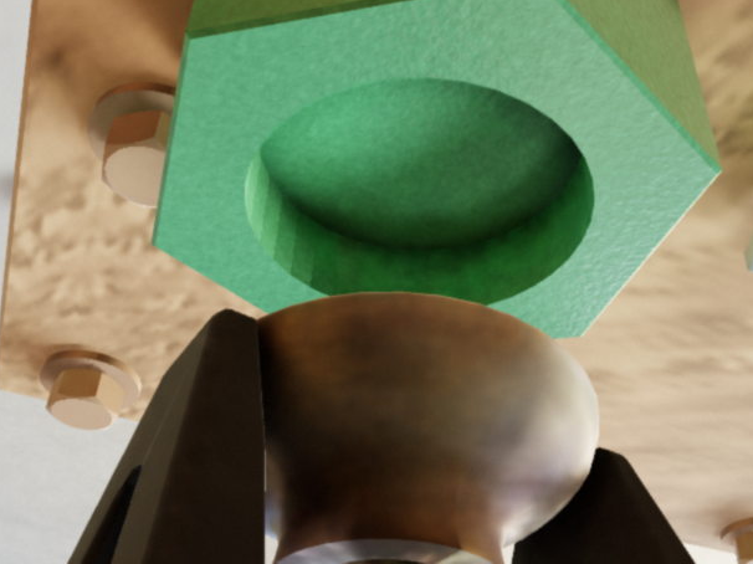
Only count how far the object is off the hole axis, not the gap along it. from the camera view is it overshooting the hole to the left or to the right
to the left

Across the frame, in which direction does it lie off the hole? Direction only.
left

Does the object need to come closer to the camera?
No.

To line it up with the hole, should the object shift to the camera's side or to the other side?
the other side
